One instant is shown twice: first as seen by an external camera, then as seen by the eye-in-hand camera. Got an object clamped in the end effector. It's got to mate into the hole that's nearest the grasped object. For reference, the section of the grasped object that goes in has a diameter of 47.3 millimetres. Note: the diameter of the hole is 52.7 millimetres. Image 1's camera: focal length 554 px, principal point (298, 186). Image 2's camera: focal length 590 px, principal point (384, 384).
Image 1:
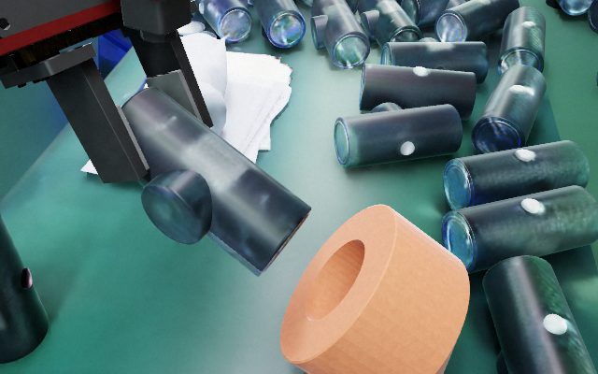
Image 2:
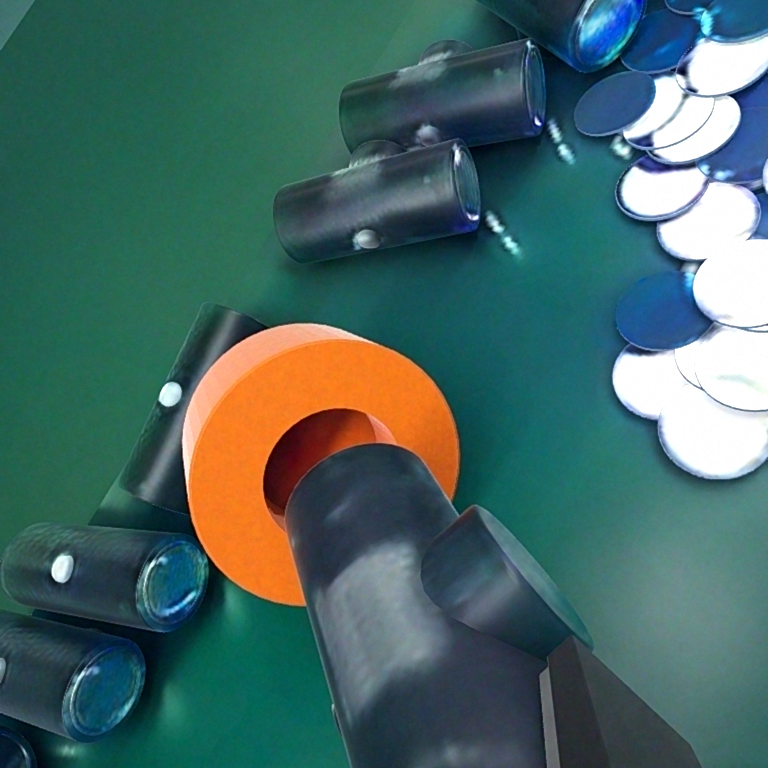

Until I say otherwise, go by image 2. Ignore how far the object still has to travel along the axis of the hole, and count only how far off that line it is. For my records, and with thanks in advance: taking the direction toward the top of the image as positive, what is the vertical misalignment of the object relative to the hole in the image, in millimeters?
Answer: +5.0 mm
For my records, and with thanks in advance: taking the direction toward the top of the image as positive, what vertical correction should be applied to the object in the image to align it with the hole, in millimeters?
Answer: -5.0 mm
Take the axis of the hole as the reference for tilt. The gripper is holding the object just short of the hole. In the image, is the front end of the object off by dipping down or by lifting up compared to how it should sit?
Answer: up
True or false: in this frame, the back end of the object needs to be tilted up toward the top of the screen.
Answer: True
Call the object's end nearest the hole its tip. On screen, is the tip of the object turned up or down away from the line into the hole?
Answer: up
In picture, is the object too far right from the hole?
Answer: No
